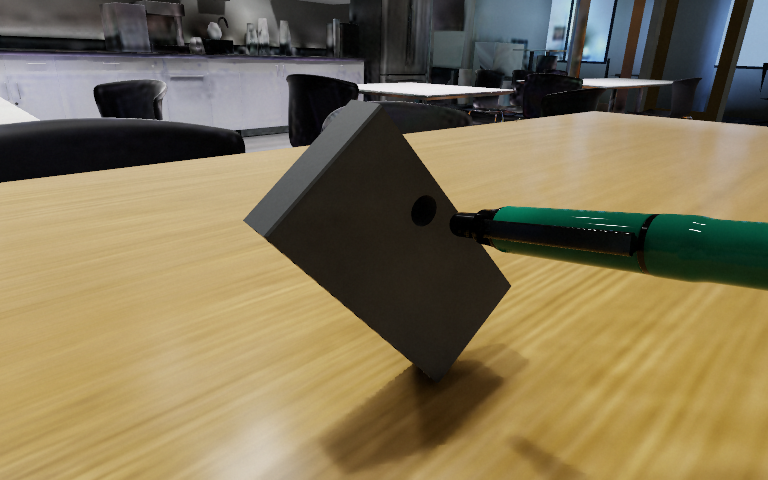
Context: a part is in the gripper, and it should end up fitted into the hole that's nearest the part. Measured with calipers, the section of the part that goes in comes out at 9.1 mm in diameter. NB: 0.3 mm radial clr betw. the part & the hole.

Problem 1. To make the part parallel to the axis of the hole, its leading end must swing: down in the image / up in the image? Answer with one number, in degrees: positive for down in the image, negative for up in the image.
-11

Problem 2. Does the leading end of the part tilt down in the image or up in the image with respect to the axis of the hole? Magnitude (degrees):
11 degrees down

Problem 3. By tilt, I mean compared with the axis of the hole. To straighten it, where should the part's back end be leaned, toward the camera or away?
It should be leaned away from the camera.

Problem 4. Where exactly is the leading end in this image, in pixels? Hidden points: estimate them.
[455, 223]

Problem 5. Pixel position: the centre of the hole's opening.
[424, 210]

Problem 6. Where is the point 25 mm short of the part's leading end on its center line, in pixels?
[528, 231]

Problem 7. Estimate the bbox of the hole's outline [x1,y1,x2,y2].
[411, 195, 436, 226]

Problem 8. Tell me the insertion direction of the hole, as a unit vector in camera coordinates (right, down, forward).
[-0.57, -0.30, 0.77]

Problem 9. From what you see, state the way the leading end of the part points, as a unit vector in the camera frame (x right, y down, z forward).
[-0.56, -0.10, 0.82]

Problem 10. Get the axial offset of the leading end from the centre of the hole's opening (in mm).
14

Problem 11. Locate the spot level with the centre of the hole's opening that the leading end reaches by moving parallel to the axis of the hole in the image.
[423, 210]

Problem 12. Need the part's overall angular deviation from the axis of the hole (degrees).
12
